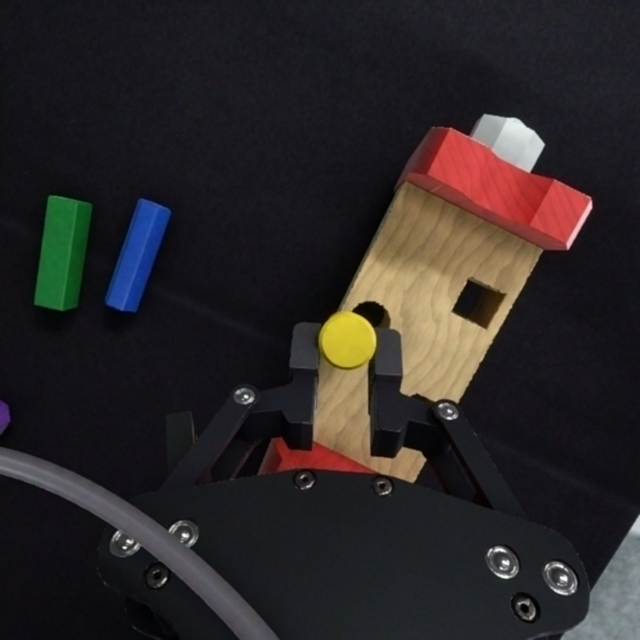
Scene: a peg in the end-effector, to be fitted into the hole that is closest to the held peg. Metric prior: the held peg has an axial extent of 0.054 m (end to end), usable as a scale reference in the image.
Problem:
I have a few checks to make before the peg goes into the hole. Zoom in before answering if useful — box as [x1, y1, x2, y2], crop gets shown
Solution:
[280, 250, 440, 410]
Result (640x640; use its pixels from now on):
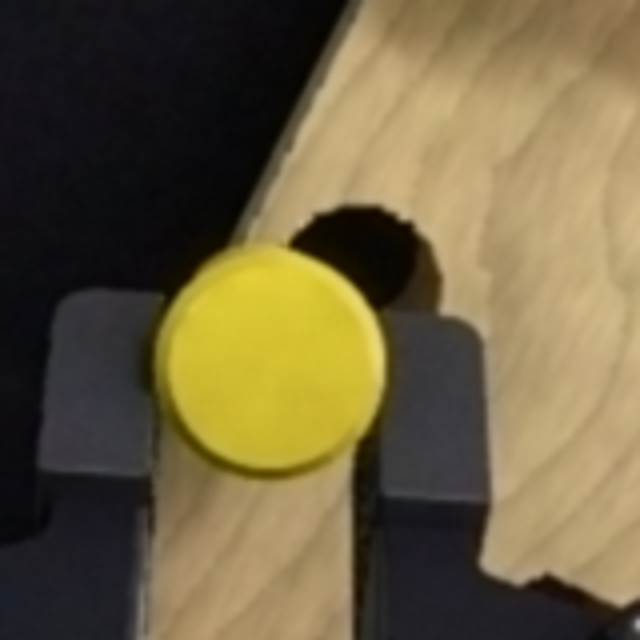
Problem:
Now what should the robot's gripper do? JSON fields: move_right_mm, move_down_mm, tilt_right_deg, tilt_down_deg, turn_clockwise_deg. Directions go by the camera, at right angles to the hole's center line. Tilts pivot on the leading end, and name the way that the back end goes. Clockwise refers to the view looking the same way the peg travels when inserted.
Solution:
{"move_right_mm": 9.5, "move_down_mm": -2.5, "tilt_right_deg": -1, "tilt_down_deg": 7, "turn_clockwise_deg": 0}
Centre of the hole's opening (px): (356, 288)
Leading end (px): (258, 327)
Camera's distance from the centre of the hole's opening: 19.8 cm
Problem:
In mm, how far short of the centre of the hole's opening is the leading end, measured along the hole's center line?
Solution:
Unclear when looking along the axis: roughly 0 to 21 mm. A look from the side would help.
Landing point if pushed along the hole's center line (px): (259, 313)
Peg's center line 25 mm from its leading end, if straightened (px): (255, 379)
